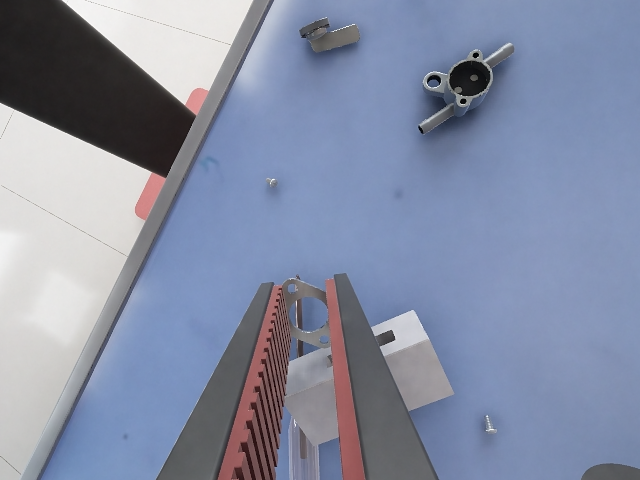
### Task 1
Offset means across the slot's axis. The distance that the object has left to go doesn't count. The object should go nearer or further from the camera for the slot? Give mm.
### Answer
Nearer, 6 mm.
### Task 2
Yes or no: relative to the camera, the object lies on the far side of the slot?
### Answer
Yes
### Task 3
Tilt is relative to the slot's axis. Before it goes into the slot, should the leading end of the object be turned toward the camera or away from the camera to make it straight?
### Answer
away
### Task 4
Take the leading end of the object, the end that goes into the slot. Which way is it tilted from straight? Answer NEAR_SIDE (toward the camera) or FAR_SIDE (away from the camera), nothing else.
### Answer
NEAR_SIDE
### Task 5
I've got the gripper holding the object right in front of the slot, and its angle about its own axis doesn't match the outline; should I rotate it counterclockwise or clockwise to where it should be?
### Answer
Rotate it 2° clockwise.
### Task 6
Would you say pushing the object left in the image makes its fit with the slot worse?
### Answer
Yes
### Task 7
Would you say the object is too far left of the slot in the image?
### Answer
Yes
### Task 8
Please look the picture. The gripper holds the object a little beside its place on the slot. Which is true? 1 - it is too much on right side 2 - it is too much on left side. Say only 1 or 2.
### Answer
2
